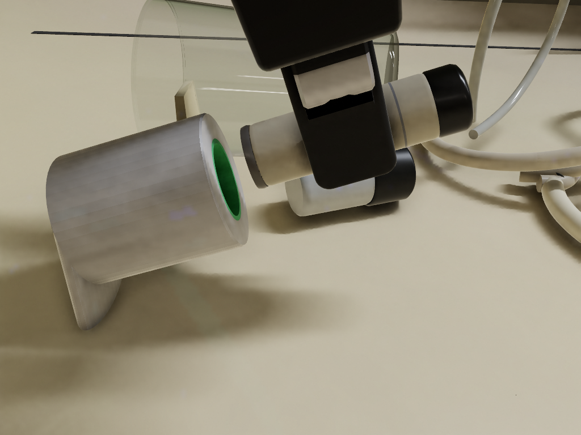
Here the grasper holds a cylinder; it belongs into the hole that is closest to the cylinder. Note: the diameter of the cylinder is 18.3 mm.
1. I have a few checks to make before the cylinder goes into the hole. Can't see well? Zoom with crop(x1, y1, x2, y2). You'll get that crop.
crop(100, 0, 450, 350)
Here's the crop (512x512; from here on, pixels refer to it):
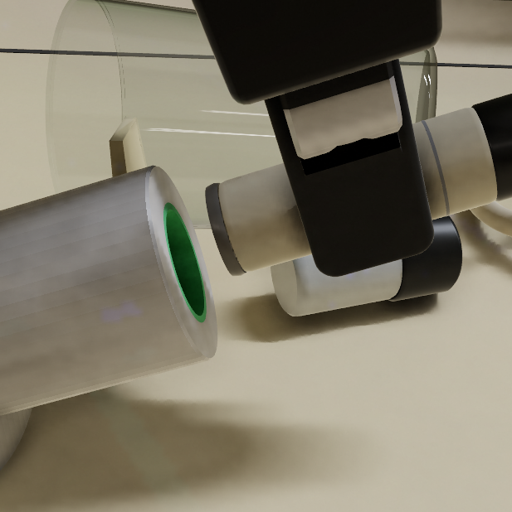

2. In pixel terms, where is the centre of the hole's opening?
(186, 262)

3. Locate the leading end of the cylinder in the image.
(220, 231)

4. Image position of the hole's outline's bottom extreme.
(201, 315)

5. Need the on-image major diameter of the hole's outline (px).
110

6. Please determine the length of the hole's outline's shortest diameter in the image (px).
23

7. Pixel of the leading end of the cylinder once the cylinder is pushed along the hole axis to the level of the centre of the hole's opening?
(178, 243)

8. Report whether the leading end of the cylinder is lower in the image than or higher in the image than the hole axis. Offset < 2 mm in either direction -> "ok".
higher

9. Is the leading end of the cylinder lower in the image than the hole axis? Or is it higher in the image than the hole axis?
higher

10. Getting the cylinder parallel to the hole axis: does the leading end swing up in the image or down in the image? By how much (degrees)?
1° up
